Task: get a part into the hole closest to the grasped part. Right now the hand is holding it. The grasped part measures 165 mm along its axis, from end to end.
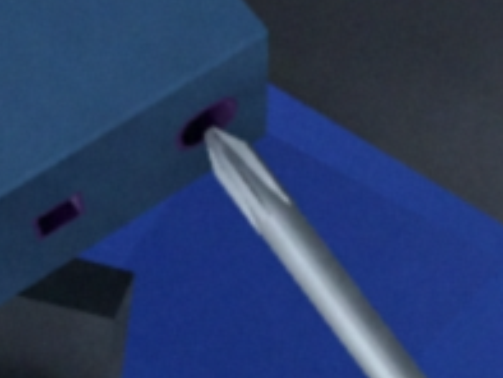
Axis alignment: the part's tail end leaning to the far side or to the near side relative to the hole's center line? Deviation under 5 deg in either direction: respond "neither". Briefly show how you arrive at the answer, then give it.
Leading end at [211, 130]
20 mm back along its center line: [333, 293]
If it were straight, that would be at [342, 289]
The difference has a component of 1.9 px to the near side
At about 2.67 px/mm, that's 1.9 / 2.67 = 0.7 mm
Its tail end leans asin(0.7 / 20) = 2° that way, so its leading end points to the far side
So: neither

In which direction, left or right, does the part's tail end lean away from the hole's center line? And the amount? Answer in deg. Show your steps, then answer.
Leading end at [211, 130]
20 mm back along its center line: [333, 293]
If it were straight, that would be at [342, 289]
The difference has a component of 9.2 px left
At about 10.77 px/mm, that's 9.2 / 10.77 = 0.9 mm
Its tail end leans asin(0.9 / 20) = 3° that way, so its leading end points right
So: 3 deg left

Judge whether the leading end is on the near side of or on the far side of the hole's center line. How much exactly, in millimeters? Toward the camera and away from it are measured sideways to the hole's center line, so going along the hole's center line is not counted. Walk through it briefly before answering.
Leading end at [211, 130], hole at [206, 124]
Gap along the axis ≈ 1.0 mm
Pushed straight in, it lands at [204, 122]
Its miss has a component of 2.7 px to the near side
Scale that way ≈ 4.03 px/mm
Offset = 2.7 / 4.03 = 0.7 mm
So: 0.7 mm to the near side
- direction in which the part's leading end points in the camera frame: [-0.61, -0.78, 0.15]
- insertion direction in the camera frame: [-0.64, -0.76, 0.11]
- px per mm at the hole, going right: 10.5
